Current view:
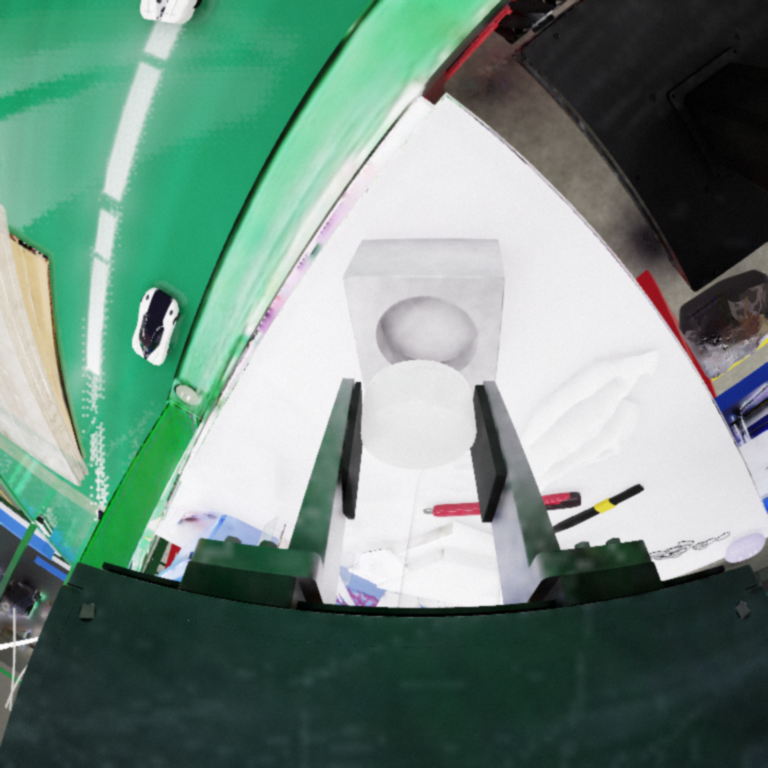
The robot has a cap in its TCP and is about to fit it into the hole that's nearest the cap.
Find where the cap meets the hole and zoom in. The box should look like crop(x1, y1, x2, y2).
crop(320, 230, 550, 460)
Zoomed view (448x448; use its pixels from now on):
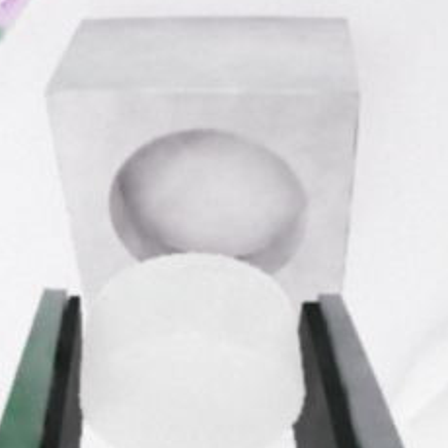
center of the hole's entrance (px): [208, 215]
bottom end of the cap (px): [190, 328]
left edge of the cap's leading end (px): [85, 323]
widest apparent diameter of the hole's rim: 201 px
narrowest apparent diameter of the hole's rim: 158 px
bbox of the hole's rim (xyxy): [108, 128, 309, 289]
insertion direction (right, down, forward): [0.17, -0.69, 0.70]
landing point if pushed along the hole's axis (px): [205, 223]
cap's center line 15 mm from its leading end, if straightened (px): [180, 391]

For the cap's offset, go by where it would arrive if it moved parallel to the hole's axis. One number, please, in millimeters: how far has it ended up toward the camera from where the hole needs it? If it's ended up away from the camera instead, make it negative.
-2 mm

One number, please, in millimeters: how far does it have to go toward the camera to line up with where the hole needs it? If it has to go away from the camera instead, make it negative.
+2 mm
